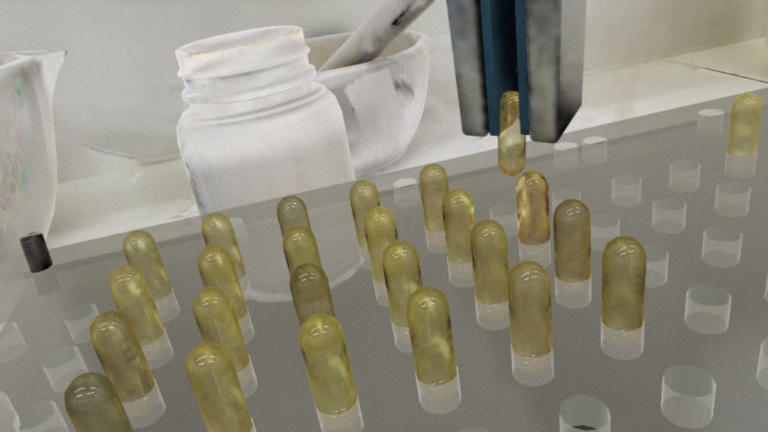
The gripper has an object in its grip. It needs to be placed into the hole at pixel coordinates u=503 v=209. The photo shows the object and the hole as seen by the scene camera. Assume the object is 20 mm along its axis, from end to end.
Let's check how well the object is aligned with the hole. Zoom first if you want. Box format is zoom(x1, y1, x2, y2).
zoom(430, 90, 610, 270)
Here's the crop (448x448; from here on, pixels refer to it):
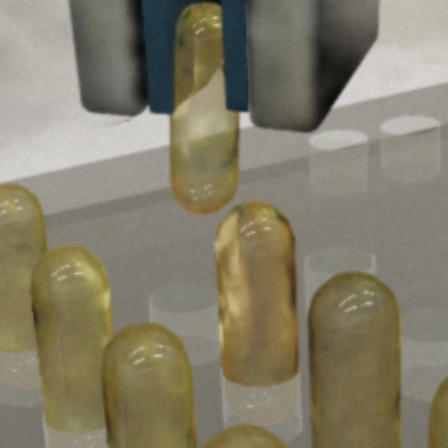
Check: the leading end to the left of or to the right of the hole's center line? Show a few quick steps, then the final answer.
Leading end at (203, 212), hole at (183, 297)
Gap along the axis ≈ 6.2 mm
Pushed straight in, it lands at (207, 273)
Its miss has a component of 24.9 px right
Scale that way ≈ 11.07 px/mm
Offset = 24.9 / 11.07 = 2.2 mm
Final answer: Right
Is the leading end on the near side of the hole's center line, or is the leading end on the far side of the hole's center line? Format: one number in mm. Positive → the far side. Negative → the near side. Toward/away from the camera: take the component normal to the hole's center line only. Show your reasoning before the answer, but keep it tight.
Leading end at (203, 212), hole at (183, 297)
Gap along the axis ≈ 6.2 mm
Pushed straight in, it lands at (207, 273)
Its miss has a component of 22.7 px to the far side
Scale that way ≈ 4.61 px/mm
Offset = 22.7 / 4.61 = 4.9 mm
Final answer: 4.9
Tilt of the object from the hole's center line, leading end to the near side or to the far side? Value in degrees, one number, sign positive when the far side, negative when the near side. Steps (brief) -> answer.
If it were straight, the object would be seen about 68° from end-on
It's seen about 67° from end-on
Its back end leans 68 - 67 = 1° to the near side, so its leading end points to the far side
Final answer: 1
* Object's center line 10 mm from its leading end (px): (204, 108)
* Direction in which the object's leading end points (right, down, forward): [0.09, 0.90, 0.44]
